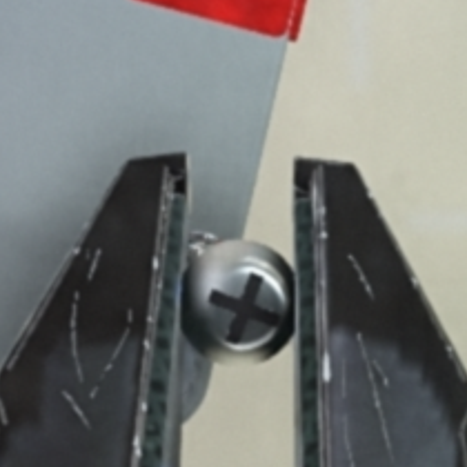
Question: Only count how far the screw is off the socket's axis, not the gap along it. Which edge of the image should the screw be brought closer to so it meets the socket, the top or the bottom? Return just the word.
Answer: bottom
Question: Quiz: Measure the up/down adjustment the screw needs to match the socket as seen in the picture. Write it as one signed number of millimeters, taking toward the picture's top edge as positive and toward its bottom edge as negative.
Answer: -7 mm
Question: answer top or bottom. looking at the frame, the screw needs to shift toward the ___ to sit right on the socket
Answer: bottom
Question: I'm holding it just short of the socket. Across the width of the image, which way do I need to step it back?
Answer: To the left.
